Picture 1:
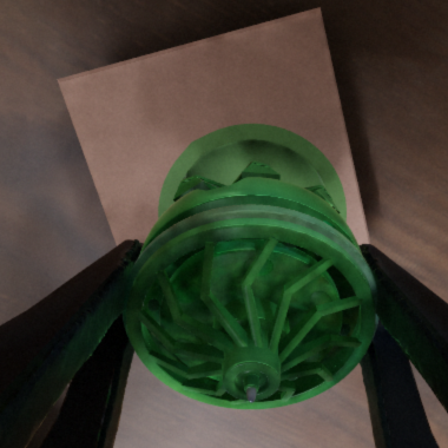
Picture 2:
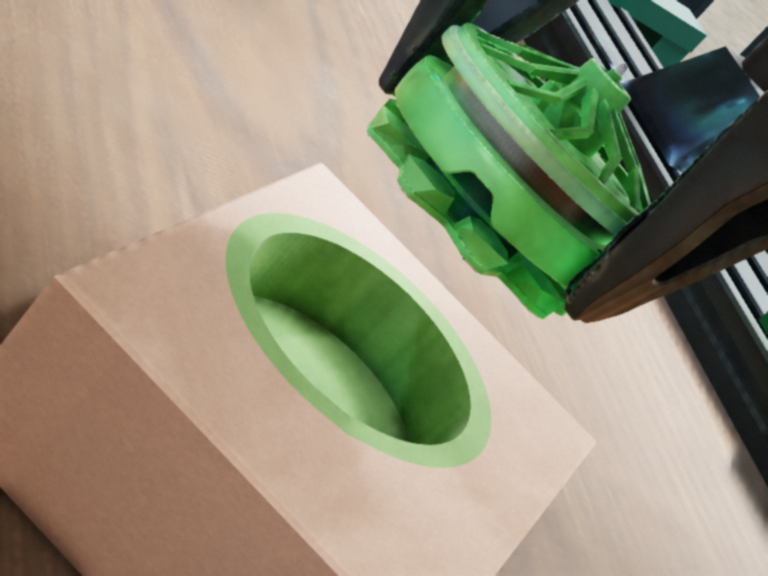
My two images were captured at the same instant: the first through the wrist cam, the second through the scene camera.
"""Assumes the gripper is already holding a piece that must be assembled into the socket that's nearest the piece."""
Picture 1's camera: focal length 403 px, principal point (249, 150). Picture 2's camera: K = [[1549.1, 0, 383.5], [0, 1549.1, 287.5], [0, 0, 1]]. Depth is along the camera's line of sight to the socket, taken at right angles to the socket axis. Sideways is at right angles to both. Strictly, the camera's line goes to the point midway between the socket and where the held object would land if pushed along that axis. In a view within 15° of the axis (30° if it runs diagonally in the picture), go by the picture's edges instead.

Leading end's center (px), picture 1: (250, 250)
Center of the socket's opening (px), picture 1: (251, 216)
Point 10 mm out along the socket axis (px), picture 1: (251, 228)
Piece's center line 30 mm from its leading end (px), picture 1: (250, 355)
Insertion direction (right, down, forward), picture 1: [0.01, -0.21, 0.98]
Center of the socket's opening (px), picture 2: (363, 335)
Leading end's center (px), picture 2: (464, 218)
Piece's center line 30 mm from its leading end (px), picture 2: (589, 100)
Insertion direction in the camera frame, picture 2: [-0.61, 0.66, 0.45]
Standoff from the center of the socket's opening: 33.0 mm
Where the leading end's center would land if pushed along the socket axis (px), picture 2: (352, 338)
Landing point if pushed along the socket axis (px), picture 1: (250, 204)
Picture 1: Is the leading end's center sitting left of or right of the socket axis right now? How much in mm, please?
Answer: Left, 0.4 mm
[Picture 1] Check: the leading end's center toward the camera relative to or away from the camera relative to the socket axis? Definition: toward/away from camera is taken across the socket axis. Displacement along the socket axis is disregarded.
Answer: Toward
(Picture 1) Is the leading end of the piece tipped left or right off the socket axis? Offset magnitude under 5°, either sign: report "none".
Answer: none
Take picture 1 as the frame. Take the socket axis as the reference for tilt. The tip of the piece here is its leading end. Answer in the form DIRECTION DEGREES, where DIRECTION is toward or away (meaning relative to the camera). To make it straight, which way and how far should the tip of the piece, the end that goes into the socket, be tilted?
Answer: away 12
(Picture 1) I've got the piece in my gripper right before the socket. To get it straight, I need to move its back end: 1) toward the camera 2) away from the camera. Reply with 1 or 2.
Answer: 1
